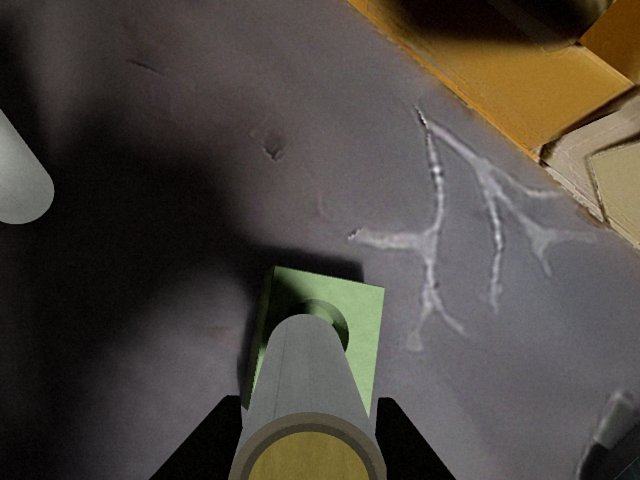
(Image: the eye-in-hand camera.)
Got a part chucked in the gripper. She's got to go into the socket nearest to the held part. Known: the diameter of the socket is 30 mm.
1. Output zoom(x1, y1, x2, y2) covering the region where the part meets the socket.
zoom(200, 130, 530, 460)
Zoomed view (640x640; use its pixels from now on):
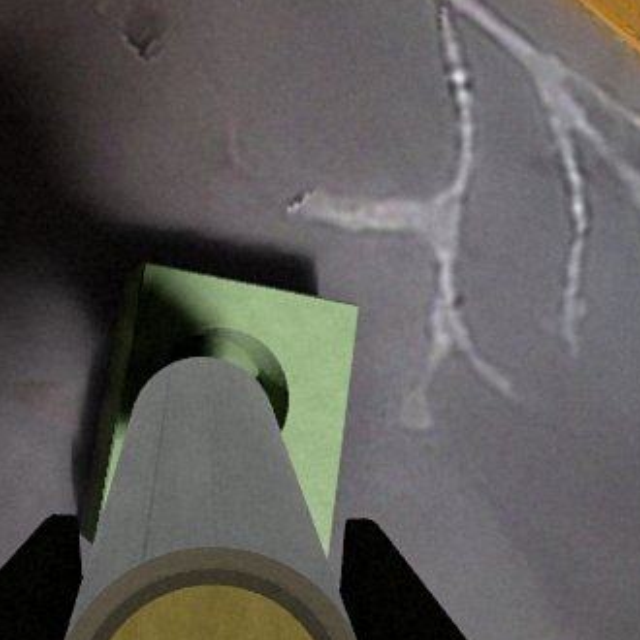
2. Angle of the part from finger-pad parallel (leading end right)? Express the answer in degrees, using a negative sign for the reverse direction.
-2
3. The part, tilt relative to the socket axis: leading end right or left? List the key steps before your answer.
Leading end at [202, 428]
50 mm back along its center line: [204, 504]
If it were straight, that would be at [279, 431]
The difference has a component of 69.9 px left
At about 6.32 px/mm, that's 69.9 / 6.32 = 11.1 mm
Its back end leans asin(11.1 / 50) = 13° that way, so its leading end points right
Answer: right
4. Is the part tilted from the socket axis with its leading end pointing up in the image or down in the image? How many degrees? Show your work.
Leading end at [202, 428]
50 mm back along its center line: [204, 504]
If it were straight, that would be at [279, 431]
The difference has a component of 73.2 px down in the image
At about 6.77 px/mm, that's 73.2 / 6.77 = 10.8 mm
Its back end leans asin(10.8 / 50) = 12° that way, so its leading end points up in the image
Answer: 12° up
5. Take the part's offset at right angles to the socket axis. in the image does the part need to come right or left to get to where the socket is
right
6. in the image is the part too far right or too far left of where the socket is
too far left
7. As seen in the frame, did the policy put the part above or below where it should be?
Below
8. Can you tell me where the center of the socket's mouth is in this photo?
[222, 398]
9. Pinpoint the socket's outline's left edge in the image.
[153, 397]
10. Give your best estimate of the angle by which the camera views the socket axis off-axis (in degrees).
15
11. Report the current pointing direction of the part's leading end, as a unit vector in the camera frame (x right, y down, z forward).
[-0.04, -0.02, 1.00]
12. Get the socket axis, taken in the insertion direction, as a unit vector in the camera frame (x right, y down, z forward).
[-0.26, 0.19, 0.94]
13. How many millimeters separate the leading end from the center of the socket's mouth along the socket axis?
Unclear from nearly end-on: about 0 to 15 mm. A look from the side would settle it.
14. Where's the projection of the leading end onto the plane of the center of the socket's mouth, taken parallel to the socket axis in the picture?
[190, 428]
